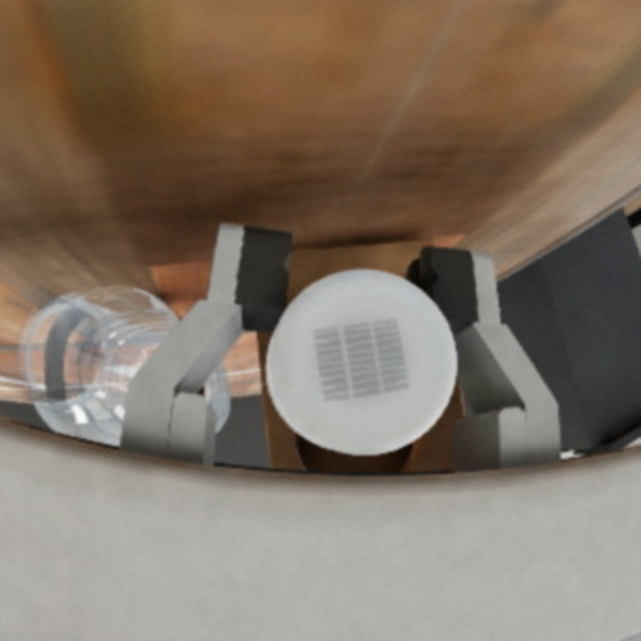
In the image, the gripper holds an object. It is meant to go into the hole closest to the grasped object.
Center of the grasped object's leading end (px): (348, 369)
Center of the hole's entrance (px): (361, 438)
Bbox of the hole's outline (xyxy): [296, 376, 423, 500]
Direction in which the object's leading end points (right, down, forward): [-0.17, 0.41, 0.90]
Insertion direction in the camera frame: [-0.10, 0.40, 0.91]
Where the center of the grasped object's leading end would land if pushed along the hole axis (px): (333, 378)
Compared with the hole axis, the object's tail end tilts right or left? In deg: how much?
4° right
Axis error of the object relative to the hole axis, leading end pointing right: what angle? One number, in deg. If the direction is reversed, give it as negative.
-4
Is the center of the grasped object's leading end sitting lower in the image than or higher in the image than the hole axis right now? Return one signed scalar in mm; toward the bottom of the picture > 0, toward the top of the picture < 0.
-17.3
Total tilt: 4°
